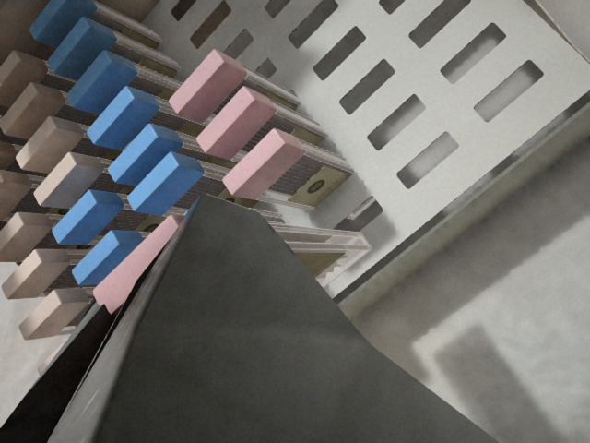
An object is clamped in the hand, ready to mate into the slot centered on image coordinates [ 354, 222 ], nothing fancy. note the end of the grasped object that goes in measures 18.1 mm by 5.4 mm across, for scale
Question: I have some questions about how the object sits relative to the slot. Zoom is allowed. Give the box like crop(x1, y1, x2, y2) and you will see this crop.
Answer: crop(240, 130, 470, 360)
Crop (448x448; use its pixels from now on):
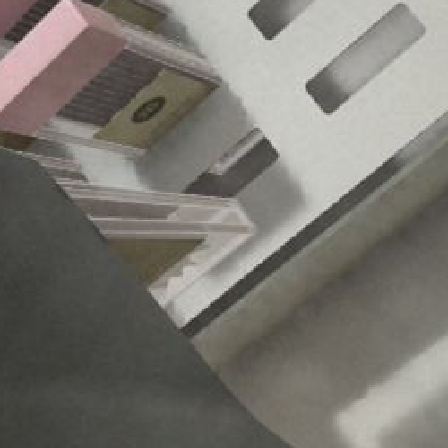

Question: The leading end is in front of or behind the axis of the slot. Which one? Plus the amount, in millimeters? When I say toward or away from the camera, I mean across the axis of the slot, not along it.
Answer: In front, 4.9 mm

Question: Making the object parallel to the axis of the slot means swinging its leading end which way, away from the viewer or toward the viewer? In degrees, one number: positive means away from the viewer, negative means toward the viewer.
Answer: -1

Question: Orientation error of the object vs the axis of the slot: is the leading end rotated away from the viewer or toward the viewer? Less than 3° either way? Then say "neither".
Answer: neither

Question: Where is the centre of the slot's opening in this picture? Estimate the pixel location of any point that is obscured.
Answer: [223, 180]

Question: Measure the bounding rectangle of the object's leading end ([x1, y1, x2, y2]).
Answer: [134, 197, 261, 315]

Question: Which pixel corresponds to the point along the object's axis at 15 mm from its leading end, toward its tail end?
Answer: [147, 258]

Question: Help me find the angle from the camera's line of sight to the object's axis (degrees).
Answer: 23°

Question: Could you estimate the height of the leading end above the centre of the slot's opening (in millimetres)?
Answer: 17.6 mm

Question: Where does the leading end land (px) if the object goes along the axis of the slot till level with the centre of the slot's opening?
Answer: [246, 258]

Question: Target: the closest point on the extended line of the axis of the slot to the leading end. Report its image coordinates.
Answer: [171, 170]

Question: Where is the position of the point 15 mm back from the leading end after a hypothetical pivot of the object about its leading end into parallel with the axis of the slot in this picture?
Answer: [144, 255]
